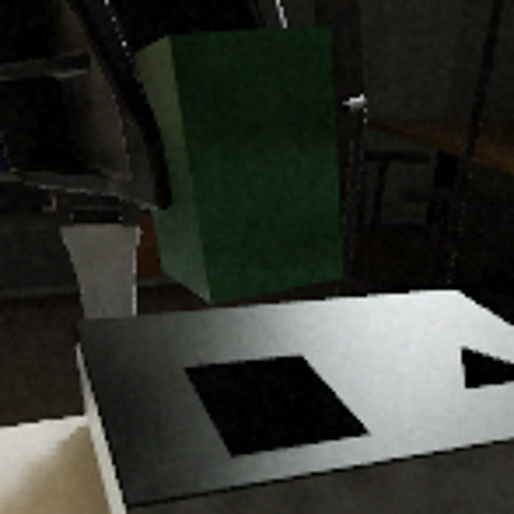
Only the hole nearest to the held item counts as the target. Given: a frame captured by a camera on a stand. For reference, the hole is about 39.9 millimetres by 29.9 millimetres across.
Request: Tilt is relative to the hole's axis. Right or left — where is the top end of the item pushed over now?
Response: It is pushed over to the left.
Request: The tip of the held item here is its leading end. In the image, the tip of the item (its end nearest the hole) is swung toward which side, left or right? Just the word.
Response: right
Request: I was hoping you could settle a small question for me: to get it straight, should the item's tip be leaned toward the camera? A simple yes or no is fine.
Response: No
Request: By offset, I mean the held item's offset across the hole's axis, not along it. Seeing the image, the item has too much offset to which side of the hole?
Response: The left
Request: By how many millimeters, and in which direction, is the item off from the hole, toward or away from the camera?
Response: 7.0 mm away from the camera
